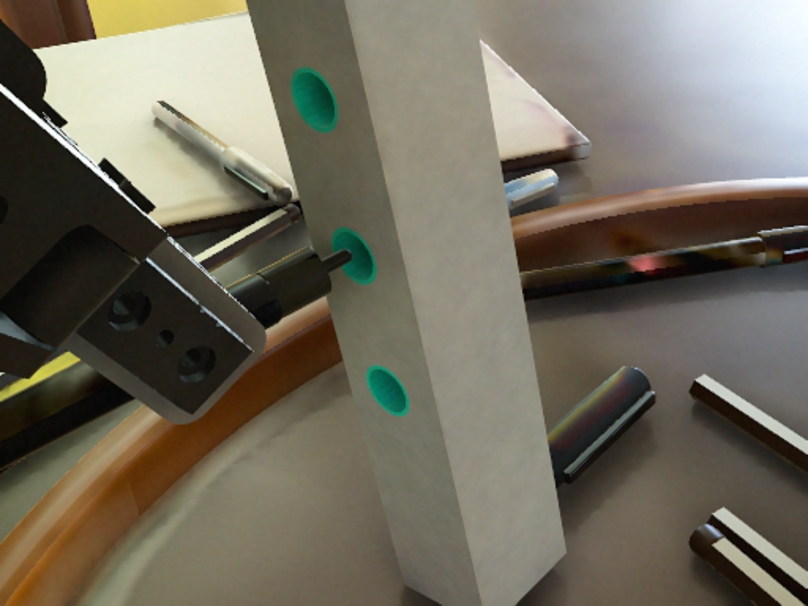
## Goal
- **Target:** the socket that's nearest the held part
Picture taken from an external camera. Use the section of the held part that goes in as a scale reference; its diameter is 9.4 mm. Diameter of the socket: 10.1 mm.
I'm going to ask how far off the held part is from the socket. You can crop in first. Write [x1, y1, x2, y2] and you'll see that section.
[210, 160, 400, 350]
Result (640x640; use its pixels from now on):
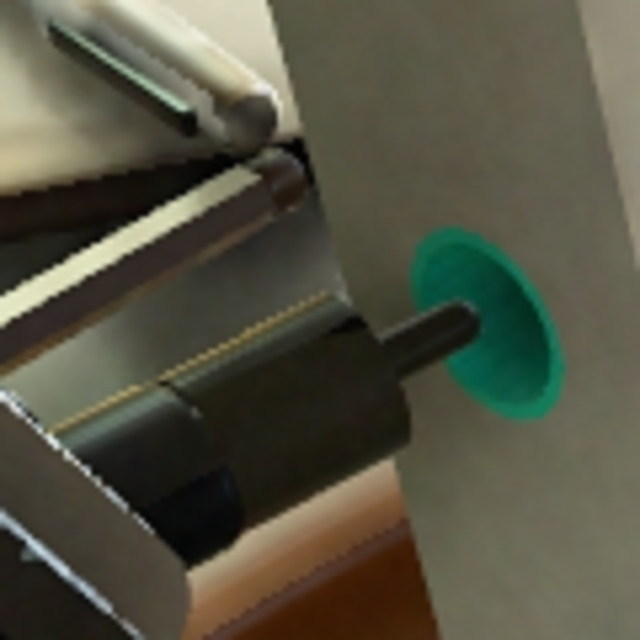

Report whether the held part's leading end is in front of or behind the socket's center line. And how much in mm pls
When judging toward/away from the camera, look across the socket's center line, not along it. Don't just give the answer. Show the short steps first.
Leading end at (477, 313), socket at (486, 325)
Gap along the axis ≈ 1.9 mm
Pushed straight in, it lands at (502, 298)
Its miss has a component of 27.5 px toward the viewer
Scale that way ≈ 10.0 px/mm
Offset = 27.5 / 10.0 = 2.8 mm
=> In front, 2.8 mm

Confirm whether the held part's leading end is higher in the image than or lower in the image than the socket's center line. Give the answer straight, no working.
Higher

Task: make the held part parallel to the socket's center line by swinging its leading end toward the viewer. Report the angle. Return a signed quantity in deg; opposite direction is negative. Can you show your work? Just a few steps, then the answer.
Leading end at (477, 313)
10 mm back along its center line: (322, 393)
If it were straight, that would be at (343, 396)
The difference has a component of 21.0 px away from the viewer
At about 9.58 px/mm, that's 21.0 / 9.58 = 2.2 mm
Its rear end leans asin(2.2 / 10) = 13° that way, so its leading end points toward the viewer
=> -13
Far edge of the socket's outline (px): (443, 350)
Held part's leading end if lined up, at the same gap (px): (461, 340)
